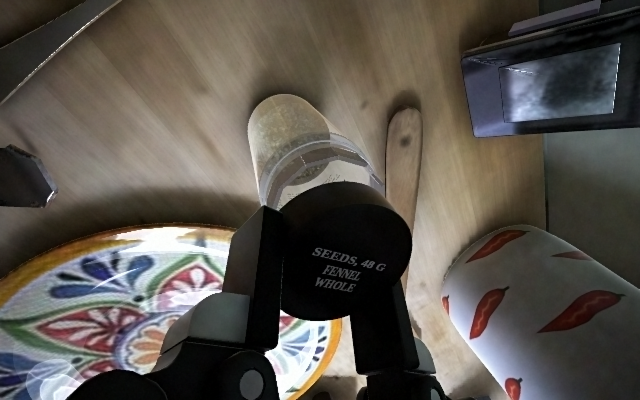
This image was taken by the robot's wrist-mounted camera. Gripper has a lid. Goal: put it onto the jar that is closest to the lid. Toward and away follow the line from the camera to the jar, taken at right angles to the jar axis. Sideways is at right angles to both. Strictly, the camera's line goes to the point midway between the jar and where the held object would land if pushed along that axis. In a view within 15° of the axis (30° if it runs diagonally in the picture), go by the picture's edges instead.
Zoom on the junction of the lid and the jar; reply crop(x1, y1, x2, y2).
crop(220, 110, 500, 390)
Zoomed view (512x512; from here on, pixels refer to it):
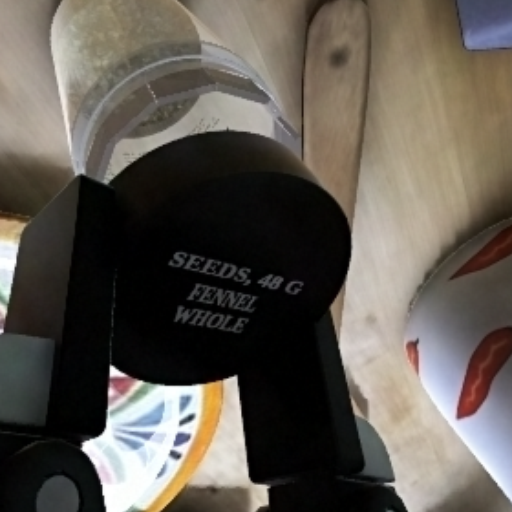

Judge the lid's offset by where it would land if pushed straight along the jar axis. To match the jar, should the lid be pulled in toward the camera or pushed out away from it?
Pulled in

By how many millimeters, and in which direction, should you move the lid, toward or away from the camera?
7.5 mm toward the camera

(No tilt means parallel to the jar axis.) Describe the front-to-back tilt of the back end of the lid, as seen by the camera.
Leaning away from the camera

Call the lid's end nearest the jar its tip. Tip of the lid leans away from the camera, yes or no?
No
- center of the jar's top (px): [202, 189]
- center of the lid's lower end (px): [202, 242]
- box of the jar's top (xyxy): [93, 86, 303, 275]
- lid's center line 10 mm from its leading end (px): [221, 279]
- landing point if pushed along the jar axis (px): [195, 228]
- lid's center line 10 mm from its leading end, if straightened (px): [219, 277]
